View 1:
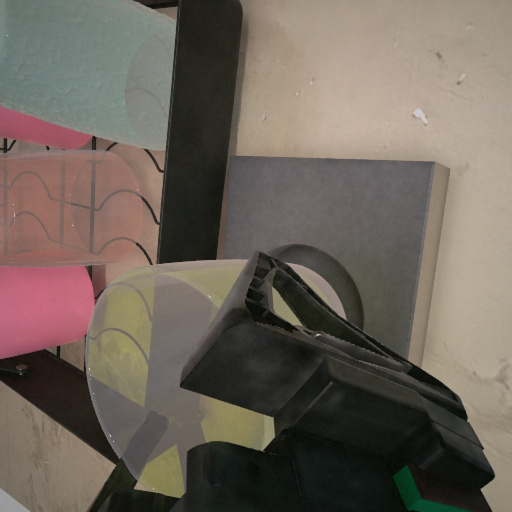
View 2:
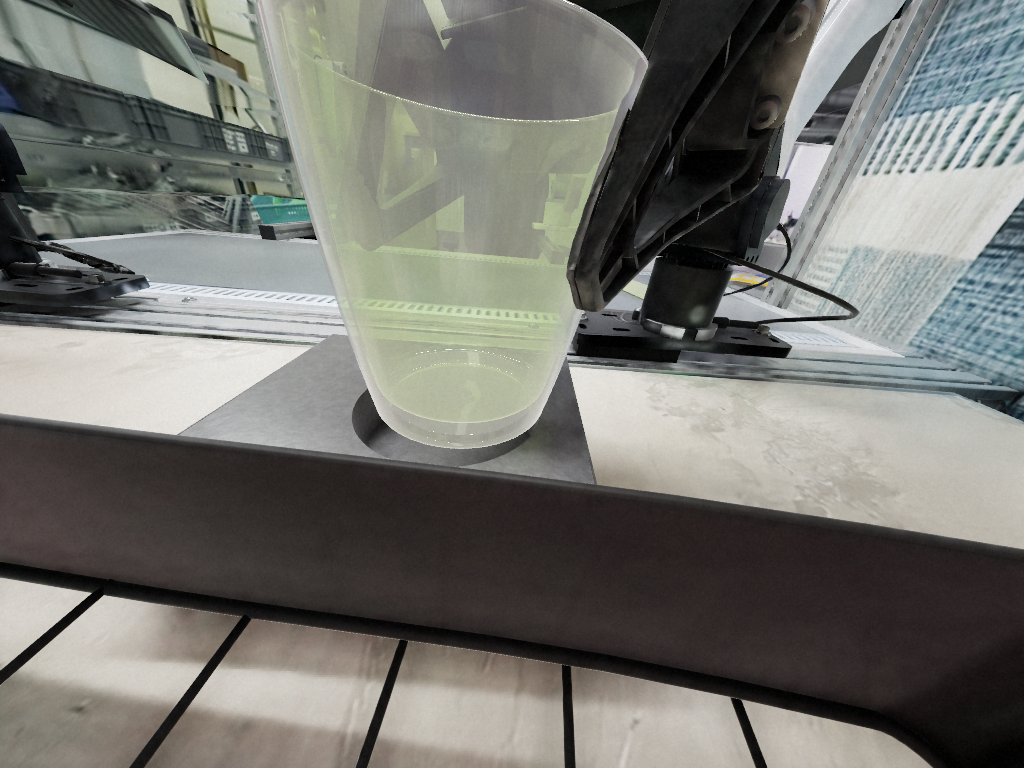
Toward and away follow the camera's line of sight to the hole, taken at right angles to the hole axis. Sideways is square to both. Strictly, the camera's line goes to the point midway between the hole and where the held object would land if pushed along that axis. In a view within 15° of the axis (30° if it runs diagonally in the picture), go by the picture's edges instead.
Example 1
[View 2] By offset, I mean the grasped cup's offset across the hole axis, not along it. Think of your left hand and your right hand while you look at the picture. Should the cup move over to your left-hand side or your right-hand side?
It should move over to the left-hand side.
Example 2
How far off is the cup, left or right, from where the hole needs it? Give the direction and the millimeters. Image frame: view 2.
4.6 mm right
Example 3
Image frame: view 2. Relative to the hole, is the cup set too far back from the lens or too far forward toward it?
Too far forward toward the lens, 2.2 mm.
